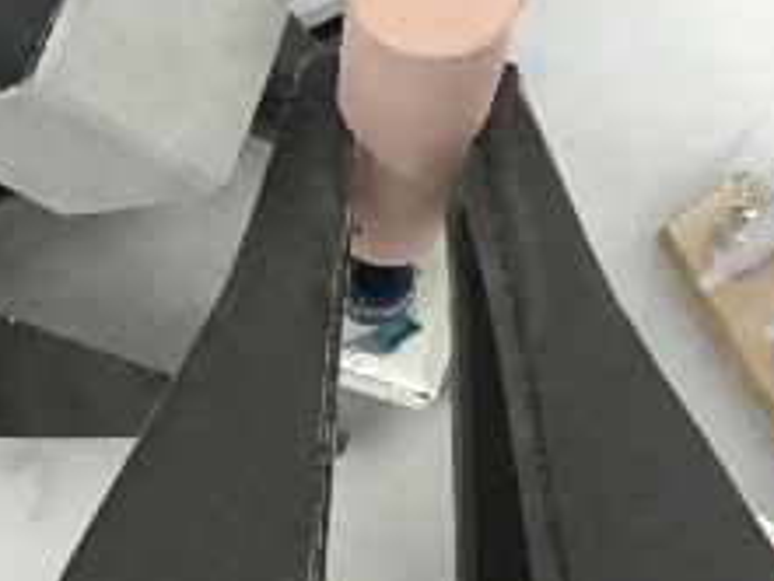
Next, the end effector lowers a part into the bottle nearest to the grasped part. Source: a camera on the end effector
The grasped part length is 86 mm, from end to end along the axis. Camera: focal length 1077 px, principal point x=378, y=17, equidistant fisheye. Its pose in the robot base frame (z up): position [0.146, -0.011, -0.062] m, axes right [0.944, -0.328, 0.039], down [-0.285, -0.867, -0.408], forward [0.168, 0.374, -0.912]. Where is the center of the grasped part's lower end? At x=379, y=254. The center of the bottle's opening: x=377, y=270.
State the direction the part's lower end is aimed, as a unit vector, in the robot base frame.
[-0.02, -0.04, -1.00]

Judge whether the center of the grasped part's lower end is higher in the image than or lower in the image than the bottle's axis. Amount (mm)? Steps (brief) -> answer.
Lower end at x=379, y=254, bottle at x=377, y=270
Gap along the axis ≈ 2.0 mm
Pushed straight in, it lands at x=379, y=257
Its miss has a component of 13.6 px up in the image
Scale that way ≈ 6.53 px/mm
Offset = 13.6 / 6.53 = 2.1 mm
Final answer: Higher, 2.1 mm

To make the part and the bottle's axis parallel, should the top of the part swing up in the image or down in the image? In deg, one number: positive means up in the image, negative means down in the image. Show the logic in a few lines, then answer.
Lower end at x=379, y=254
50 mm back along its center line: x=404, y=139
If it were straight, that would be at x=399, y=158
The difference has a component of 19.1 px up in the image
At about 9.2 px/mm, that's 19.1 / 9.2 = 2.1 mm
Its top leans asin(2.1 / 50) = 2° that way, so its lower end points down in the image
Final answer: -2

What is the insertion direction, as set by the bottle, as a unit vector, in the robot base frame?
[0.00, 0.00, -1.00]

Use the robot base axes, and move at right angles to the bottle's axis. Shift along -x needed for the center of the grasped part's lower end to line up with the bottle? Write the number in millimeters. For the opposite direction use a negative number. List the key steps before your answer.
Move right ≈ -0.2 mm, along [0.94, -0.33, 0.00]
Move down in the image ≈ 2.1 mm, along [-0.33, -0.94, 0.00]
x: -0.2 × 0.94 + 2.1 × -0.33 = -0.9 mm
Final answer: 0.9

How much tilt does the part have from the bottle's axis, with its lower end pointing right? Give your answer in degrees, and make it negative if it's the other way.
-1
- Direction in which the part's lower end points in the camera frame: [-0.05, 0.45, 0.89]
